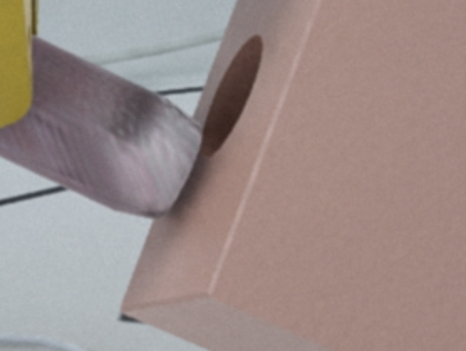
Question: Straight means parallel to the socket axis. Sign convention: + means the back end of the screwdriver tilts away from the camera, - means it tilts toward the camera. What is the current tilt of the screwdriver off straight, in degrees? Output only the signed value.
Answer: +7
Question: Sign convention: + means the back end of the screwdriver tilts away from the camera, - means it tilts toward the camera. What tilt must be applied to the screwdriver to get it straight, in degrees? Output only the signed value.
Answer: -7
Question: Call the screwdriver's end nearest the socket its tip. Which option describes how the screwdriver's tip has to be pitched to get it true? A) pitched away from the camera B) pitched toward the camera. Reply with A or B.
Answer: A
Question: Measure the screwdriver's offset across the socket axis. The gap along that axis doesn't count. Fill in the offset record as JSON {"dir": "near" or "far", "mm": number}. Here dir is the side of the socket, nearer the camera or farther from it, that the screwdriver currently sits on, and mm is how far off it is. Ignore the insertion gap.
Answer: {"dir": "far", "mm": 4.1}
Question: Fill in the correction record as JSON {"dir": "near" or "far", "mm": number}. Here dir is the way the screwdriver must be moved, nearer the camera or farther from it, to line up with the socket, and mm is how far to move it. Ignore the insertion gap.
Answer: {"dir": "near", "mm": 4.1}
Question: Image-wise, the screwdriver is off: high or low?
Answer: Low
